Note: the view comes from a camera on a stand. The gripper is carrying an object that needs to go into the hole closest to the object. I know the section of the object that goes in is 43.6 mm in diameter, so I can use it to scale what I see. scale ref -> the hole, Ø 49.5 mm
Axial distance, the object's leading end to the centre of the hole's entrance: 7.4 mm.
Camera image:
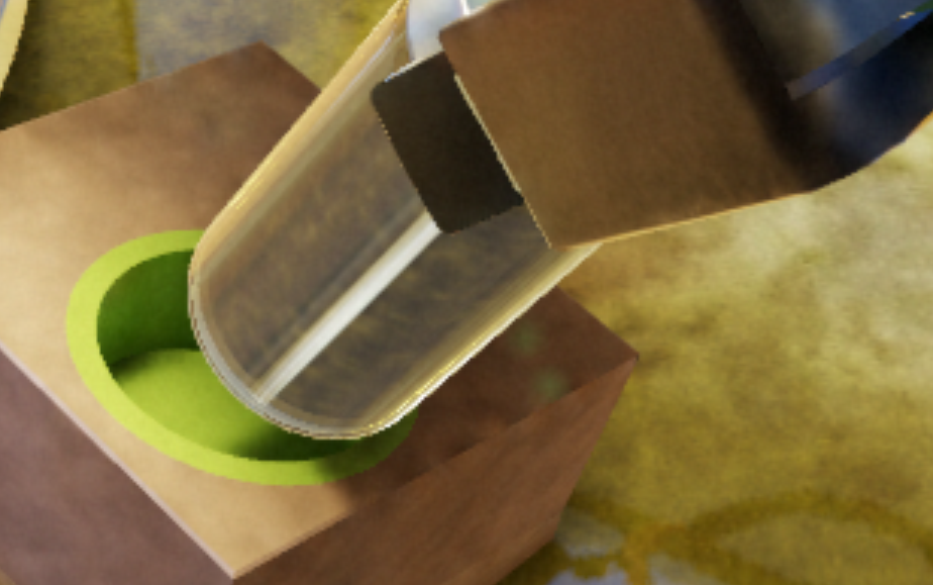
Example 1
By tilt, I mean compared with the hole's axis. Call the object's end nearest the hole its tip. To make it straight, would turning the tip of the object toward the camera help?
Yes

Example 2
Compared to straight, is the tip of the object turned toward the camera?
No

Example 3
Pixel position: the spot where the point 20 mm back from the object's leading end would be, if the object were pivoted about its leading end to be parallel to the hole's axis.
(339, 228)

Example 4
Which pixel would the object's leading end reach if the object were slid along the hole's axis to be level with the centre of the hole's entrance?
(293, 354)

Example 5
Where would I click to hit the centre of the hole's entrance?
(245, 350)

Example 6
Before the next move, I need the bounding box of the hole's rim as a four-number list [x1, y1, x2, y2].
[95, 249, 391, 462]

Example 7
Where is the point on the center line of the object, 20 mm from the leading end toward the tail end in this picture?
(360, 265)

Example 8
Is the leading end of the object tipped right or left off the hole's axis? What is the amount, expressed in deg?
14° left

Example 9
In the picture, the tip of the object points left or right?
left

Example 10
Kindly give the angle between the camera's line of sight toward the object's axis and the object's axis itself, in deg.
37

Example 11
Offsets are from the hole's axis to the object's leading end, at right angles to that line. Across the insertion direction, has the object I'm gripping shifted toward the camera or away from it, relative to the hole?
It has shifted away from the camera.

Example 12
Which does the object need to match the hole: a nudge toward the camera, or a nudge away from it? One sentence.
It needs a nudge toward the camera.

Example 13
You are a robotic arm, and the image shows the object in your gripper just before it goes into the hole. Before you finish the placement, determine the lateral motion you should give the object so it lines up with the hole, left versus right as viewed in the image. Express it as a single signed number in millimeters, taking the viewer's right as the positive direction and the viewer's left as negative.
-8 mm

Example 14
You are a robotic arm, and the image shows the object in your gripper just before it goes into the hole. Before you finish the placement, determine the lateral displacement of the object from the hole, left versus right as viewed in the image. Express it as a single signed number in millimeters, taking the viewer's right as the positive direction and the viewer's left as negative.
+8 mm

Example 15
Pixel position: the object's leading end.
(305, 321)
